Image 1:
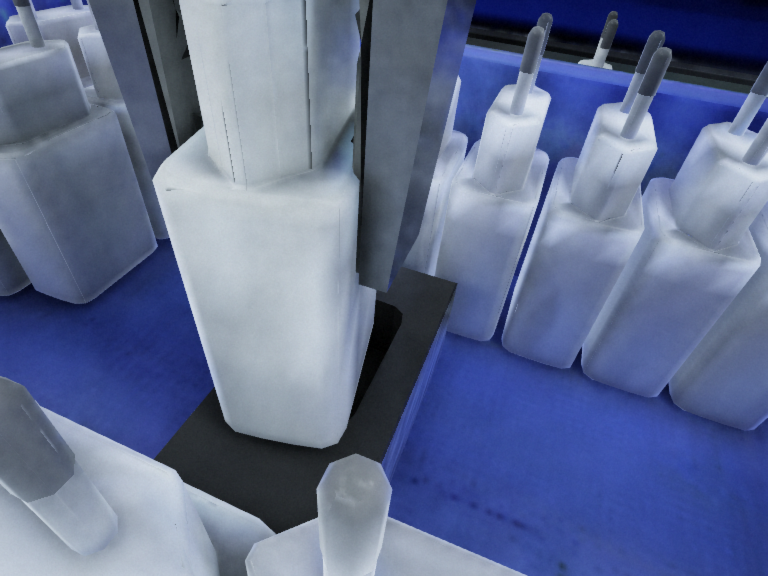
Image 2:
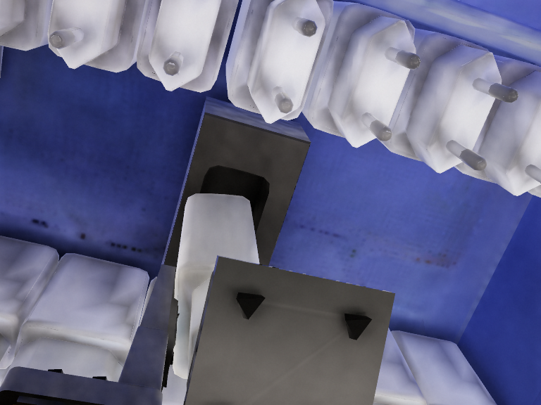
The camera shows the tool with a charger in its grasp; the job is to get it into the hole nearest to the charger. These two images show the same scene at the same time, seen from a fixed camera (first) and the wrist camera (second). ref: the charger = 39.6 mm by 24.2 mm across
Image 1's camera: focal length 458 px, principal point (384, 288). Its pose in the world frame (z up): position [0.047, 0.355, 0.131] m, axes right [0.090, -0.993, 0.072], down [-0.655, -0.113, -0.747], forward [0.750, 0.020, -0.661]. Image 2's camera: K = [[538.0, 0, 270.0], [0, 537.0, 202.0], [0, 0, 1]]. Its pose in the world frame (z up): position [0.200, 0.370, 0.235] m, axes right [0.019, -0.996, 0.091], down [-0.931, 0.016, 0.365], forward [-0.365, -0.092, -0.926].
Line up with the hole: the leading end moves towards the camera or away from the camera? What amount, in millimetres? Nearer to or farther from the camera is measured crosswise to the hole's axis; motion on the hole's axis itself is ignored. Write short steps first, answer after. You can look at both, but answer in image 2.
Image 2: leading end at (216, 241), hole at (226, 219)
Image 1: leading end at (307, 363), hole at (332, 347)
Let g be the gap along the axis, d the offset away from image 2's camera, and s the offset to the right in image 2
s ≈ -4.1 mm
In image 2 it looks 8.2 mm out along the axis: 0.39 g + 0.92 d + 0.02 s = 8.2
In image 1 it looks -3.5 mm out along the axis: 0.66 g - 0.74 d - 0.13 s = -3.5
Solving: g = 2.7 mm, d = 7.9 mm
So: 7.9 mm towards
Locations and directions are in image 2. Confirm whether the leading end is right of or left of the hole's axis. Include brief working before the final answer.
Leading end at (216, 241), hole at (226, 219)
Gap along the axis ≈ 2.8 mm
Pushed straight in, it lands at (216, 238)
Its miss has a component of 10.7 px left
Scale that way ≈ 2.64 px/mm
Offset = 10.7 / 2.64 = 4.1 mm
So: left
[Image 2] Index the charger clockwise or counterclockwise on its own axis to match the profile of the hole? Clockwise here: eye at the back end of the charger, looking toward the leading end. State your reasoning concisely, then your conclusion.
Across its leading end, its midline runs from (183, 239) to (248, 242)
Matched to the hole, that would run from (184, 234) to (246, 248)
So it's rolled about 12° counterclockwise
So: clockwise
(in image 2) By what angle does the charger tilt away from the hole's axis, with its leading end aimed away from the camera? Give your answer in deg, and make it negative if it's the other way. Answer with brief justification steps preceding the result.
Leading end at (216, 241)
10 mm back along its center line: (216, 253)
If it were straight, that would be at (216, 253)
The difference has a component of 0.5 px away from the camera
At about 2.48 px/mm, that's 0.5 / 2.48 = 0.2 mm
Its back end leans asin(0.2 / 10) = 1° that way, so its leading end points towards the camera
So: -1
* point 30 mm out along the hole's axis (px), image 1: (331, 245)
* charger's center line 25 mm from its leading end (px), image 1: (302, 279)
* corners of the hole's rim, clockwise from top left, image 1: (324, 282), (408, 309), (343, 435), (238, 393)
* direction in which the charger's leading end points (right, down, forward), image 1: [-0.07, 0.73, 0.68]
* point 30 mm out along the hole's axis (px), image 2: (228, 255)
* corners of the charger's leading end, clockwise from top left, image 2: (185, 191), (252, 194), (243, 287), (181, 285)
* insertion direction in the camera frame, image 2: [-0.09, -0.37, 0.93]
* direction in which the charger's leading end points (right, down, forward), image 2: [-0.09, -0.38, 0.92]
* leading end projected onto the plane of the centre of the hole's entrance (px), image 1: (308, 371)
